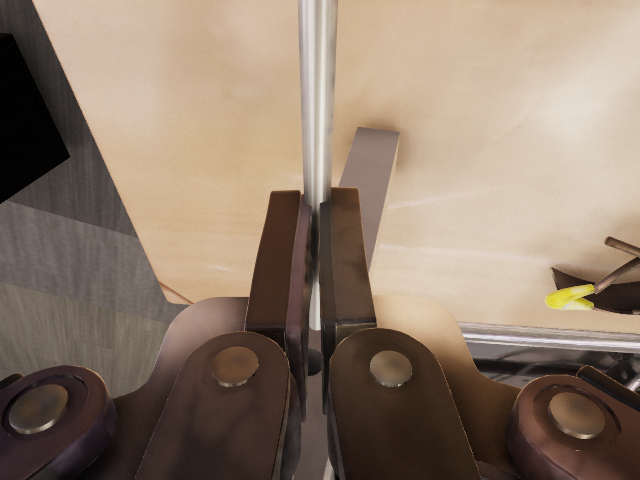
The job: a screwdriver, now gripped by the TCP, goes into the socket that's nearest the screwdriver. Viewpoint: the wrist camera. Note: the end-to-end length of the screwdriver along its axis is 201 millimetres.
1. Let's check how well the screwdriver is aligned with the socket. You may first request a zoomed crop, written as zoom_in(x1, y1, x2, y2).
zoom_in(240, 240, 380, 380)
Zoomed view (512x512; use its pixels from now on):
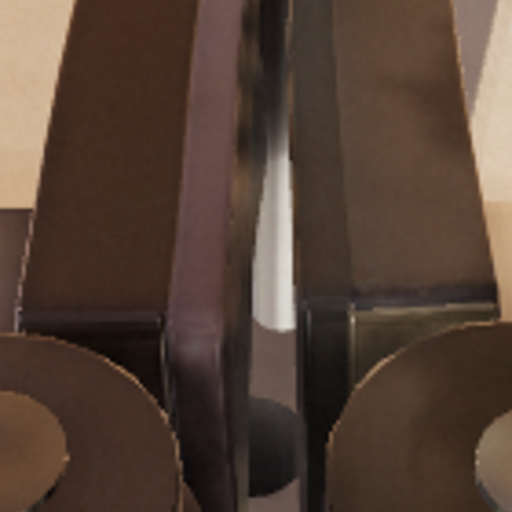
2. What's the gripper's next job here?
Tilt the screwdriver's tail end 3° closer to the camera, pivoting on its leading end. Move the screwdriver 2.8 mm left. Then guide it straight in.
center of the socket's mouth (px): (252, 445)
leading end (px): (282, 306)
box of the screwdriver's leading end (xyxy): [249, 279, 316, 335]
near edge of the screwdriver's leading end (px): (284, 335)
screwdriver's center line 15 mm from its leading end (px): (277, 162)
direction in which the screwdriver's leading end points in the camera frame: [0.02, 0.70, 0.71]
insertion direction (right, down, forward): [0.02, 0.66, 0.75]
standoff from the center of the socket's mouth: 19.6 mm
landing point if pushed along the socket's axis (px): (289, 443)
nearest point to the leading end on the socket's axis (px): (240, 308)
